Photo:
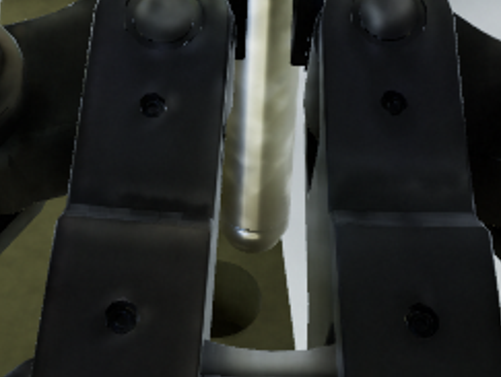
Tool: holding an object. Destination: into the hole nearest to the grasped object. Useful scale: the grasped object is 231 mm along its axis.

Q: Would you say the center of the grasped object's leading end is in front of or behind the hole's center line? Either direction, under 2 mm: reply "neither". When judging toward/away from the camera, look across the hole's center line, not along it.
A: behind

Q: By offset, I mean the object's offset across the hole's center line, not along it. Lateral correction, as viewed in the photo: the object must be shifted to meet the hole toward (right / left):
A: Left

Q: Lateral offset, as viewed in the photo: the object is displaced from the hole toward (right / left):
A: Right

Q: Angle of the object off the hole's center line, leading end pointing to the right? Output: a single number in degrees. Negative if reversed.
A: -1

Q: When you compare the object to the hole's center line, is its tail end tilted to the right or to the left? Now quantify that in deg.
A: right, 1°
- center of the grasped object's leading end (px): (251,238)
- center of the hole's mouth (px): (211,297)
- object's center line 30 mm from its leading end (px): (261,86)
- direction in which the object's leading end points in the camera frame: [-0.04, 0.75, 0.67]
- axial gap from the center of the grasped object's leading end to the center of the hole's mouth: 10.4 mm
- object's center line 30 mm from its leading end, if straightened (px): (256,85)
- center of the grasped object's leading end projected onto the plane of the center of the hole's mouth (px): (250,284)
